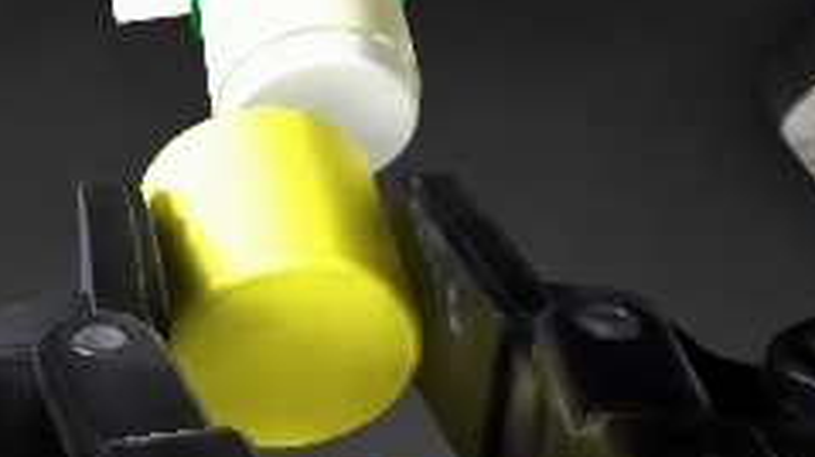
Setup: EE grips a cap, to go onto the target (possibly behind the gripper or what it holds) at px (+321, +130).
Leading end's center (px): (254, 203)
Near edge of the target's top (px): (312, 61)
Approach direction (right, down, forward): [0.00, -0.77, 0.64]
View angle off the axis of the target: 47 degrees
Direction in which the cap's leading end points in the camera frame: [-0.02, -0.63, 0.77]
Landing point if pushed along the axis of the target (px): (249, 163)
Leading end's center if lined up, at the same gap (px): (328, 170)
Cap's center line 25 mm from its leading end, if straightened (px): (276, 364)

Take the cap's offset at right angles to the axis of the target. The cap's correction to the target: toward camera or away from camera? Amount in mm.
Toward camera, 4.0 mm.

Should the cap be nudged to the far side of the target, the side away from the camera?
No

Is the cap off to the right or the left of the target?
It's off to the left.

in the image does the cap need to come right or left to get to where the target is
right

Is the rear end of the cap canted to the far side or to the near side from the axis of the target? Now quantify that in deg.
Near side, 10 degrees

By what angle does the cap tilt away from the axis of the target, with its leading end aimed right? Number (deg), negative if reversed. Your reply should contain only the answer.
-4

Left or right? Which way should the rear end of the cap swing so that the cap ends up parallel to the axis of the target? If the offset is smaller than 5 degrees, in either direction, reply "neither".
neither
